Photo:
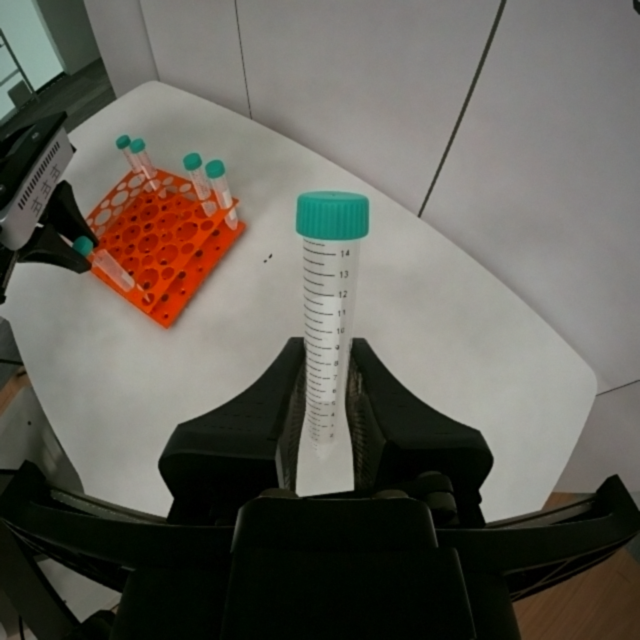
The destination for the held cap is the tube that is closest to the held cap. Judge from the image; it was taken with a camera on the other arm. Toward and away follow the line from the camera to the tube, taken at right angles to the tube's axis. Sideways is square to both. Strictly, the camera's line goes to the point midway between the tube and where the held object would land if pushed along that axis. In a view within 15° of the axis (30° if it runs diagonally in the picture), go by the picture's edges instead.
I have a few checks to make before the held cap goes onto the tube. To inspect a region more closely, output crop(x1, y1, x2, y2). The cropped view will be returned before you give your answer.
crop(50, 200, 150, 300)
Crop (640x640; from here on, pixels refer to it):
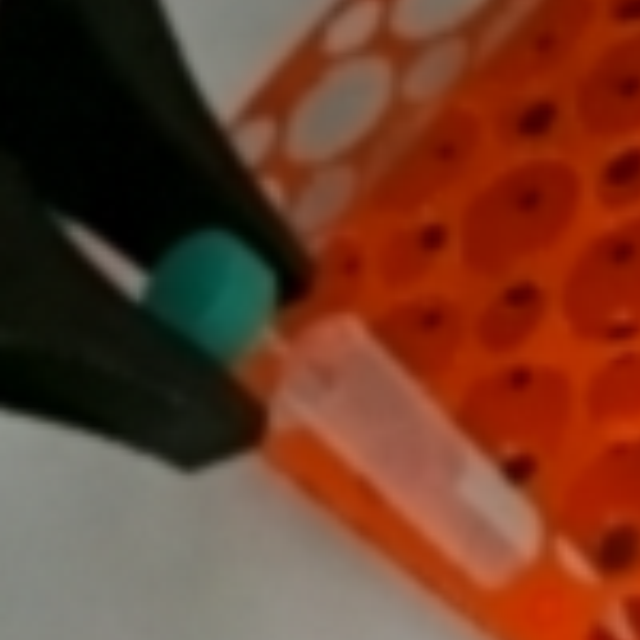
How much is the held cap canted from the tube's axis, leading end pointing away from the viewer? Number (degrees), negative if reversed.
-1
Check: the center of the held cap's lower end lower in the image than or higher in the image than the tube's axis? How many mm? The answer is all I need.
lower, 6.7 mm
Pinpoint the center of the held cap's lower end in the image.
x=222, y=323
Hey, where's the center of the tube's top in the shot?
x=319, y=359
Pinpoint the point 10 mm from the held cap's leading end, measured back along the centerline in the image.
x=185, y=286
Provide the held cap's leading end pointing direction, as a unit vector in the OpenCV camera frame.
[0.02, 0.37, 0.93]
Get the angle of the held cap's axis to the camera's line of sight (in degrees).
54 deg
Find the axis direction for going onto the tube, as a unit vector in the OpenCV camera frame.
[0.00, 0.36, 0.93]
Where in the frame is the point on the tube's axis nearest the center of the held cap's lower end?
x=247, y=285
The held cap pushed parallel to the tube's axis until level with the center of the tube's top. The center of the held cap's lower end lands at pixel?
x=296, y=396
